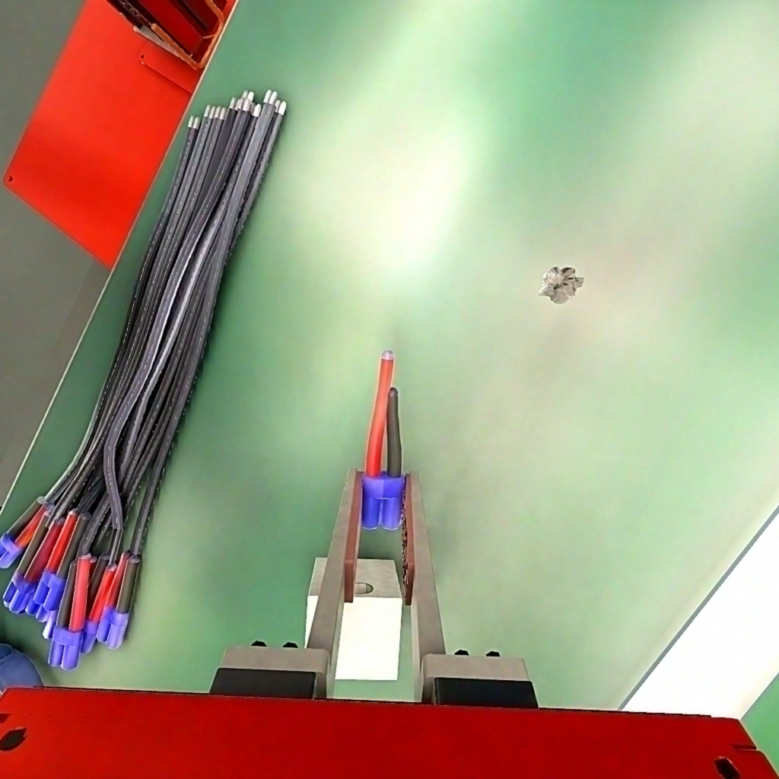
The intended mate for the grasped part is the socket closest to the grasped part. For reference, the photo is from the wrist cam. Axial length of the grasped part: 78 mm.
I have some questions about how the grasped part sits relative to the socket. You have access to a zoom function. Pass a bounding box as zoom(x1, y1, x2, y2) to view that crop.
zoom(150, 330, 490, 670)
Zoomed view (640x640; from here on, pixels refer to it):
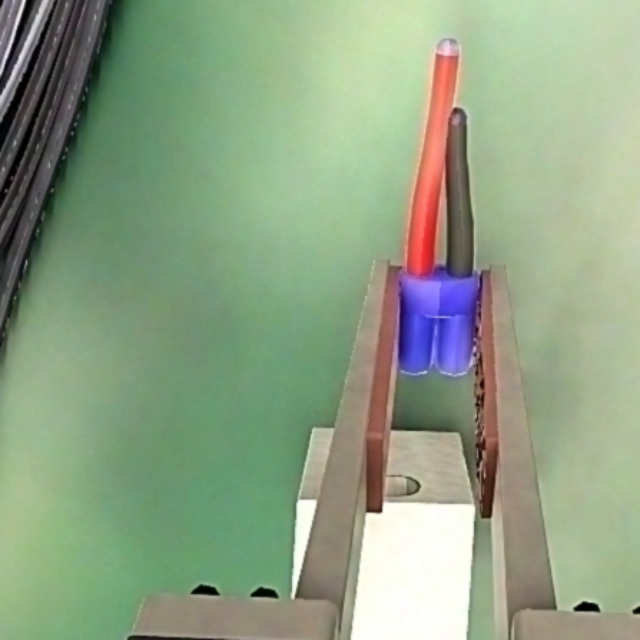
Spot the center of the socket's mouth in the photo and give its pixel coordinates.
(377, 485)
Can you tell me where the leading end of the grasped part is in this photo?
(433, 365)
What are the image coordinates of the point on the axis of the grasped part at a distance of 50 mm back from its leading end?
(446, 165)
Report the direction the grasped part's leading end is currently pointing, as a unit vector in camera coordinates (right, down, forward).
[-0.06, 0.95, 0.29]
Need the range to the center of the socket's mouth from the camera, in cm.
24.1 cm
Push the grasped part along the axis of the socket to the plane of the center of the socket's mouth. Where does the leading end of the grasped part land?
(424, 511)
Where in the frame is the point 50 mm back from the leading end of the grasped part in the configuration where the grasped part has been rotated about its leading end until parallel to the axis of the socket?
(447, 152)
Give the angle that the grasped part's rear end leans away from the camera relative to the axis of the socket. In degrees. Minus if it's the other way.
-16
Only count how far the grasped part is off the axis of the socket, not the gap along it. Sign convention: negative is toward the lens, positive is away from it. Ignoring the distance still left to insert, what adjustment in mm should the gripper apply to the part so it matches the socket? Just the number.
12.6
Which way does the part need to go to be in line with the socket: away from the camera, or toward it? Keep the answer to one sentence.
It needs to go away from the camera.
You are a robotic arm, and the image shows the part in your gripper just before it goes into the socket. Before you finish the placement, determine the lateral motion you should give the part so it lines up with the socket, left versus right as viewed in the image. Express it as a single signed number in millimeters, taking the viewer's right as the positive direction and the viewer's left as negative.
-11.6 mm
